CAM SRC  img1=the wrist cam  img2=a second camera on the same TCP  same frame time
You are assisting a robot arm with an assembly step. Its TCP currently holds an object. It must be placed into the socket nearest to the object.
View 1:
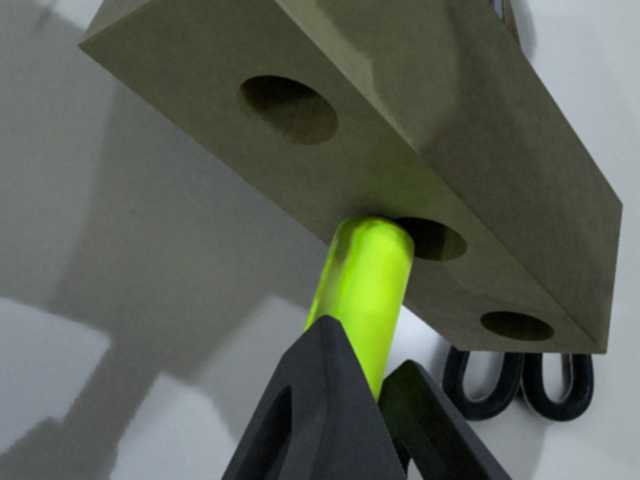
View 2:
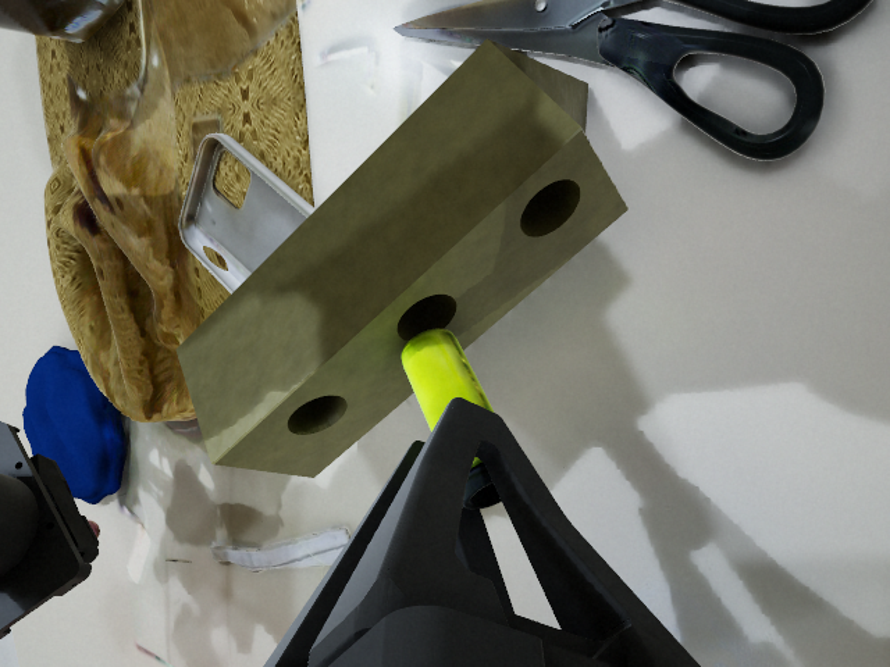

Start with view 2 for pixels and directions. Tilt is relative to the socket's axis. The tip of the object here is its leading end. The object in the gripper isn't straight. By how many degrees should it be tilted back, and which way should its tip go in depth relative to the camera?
2°, tip toward the camera
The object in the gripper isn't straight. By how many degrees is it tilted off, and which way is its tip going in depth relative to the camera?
2°, tip away from the camera
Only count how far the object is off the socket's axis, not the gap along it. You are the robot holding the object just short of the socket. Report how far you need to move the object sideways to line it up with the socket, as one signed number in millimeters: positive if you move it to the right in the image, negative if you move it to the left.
+4 mm
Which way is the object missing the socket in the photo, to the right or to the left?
It's missing it to the left.
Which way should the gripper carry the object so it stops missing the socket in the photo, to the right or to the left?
It should carry it to the right.
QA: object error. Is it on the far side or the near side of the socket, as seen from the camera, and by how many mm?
Far side, 9 mm
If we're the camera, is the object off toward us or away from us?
away from us
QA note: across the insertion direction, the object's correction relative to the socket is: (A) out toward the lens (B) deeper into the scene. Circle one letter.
A
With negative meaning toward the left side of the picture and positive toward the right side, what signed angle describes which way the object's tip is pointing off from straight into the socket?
+5°
